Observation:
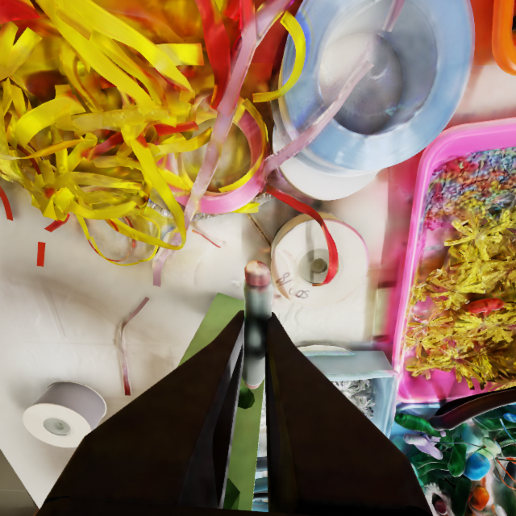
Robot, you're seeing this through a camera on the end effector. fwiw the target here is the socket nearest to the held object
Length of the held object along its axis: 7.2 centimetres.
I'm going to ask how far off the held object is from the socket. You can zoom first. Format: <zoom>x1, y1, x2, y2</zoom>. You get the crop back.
<zoom>200, 300, 340, 440</zoom>
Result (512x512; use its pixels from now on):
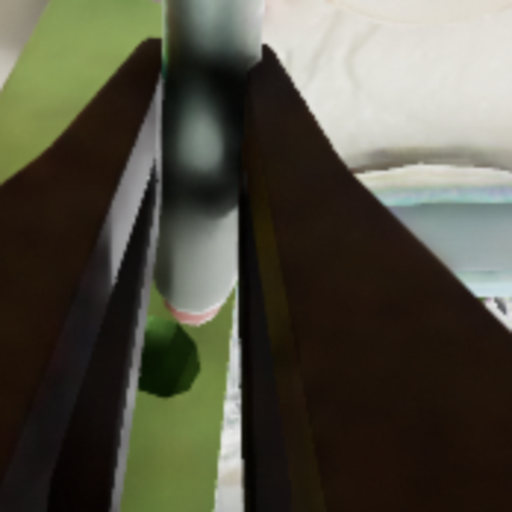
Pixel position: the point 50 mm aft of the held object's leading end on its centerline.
(205, 28)
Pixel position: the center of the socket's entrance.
(159, 355)
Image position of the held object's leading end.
(192, 307)
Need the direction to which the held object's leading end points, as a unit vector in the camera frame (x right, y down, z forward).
[-0.04, 0.89, 0.45]
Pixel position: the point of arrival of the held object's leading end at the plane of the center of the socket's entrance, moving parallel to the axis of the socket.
(170, 357)
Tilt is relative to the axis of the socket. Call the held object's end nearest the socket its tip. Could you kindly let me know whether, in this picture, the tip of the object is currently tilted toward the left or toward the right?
The tip is tilted toward the right.
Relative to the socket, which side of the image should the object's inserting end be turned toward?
Left
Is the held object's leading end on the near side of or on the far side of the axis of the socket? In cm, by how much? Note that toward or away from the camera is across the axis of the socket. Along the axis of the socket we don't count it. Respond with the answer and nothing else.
far side, 0.07 cm
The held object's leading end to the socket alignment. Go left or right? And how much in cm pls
left, 0.16 cm
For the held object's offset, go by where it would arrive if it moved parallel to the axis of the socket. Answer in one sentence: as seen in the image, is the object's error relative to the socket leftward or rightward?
Its error is rightward.
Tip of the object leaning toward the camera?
No
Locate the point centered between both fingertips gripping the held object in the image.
(205, 78)
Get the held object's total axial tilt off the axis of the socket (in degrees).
16 degrees
